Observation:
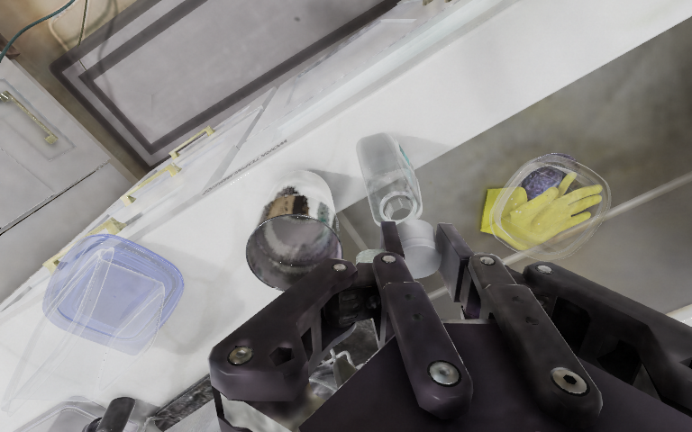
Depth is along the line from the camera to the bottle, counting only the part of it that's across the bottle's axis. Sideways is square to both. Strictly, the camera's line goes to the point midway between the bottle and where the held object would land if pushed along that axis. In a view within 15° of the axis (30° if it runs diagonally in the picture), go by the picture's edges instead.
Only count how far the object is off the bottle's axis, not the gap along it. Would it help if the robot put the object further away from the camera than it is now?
Yes
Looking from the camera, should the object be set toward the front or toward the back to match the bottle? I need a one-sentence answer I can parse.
It should be set toward the back.
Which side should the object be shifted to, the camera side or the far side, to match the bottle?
The far side, 9.4 mm.
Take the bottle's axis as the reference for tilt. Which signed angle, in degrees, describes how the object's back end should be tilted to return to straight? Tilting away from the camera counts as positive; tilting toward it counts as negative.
-7°
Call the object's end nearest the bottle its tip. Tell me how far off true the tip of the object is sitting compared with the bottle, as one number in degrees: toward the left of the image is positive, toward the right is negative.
-8°
